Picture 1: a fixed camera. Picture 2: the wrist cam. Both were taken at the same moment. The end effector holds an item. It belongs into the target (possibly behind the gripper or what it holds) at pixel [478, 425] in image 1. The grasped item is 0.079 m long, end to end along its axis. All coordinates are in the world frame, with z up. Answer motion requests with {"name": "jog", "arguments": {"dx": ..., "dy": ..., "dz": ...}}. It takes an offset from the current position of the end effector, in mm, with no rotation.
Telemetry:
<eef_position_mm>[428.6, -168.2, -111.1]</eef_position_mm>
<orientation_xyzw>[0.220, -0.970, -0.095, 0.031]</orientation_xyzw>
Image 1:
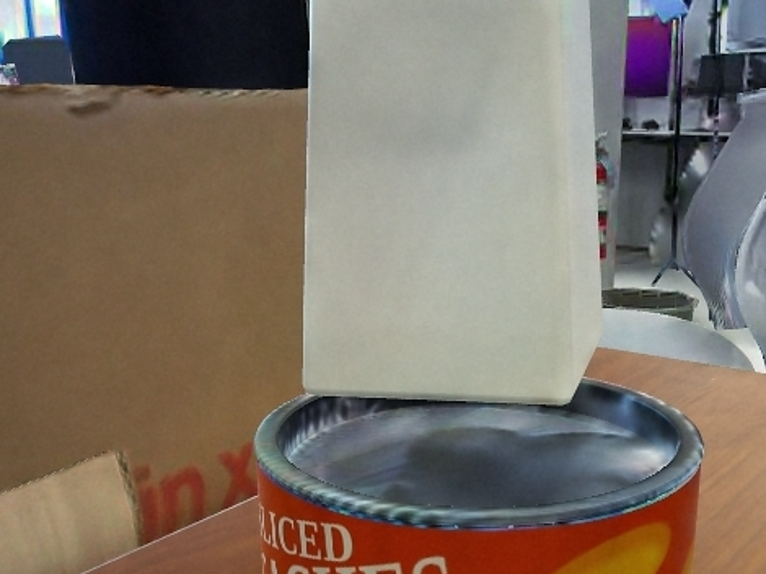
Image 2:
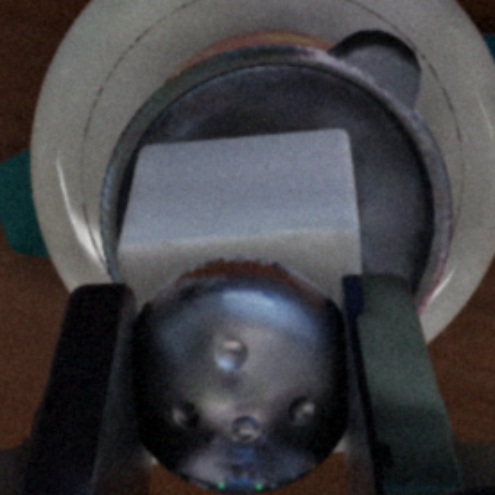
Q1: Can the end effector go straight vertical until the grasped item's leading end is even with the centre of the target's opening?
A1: {"name": "jog", "arguments": {"dx": 0.0, "dy": 0.0, "dz": -10.2}}
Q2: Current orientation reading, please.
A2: [0.220, -0.970, -0.095, 0.031]
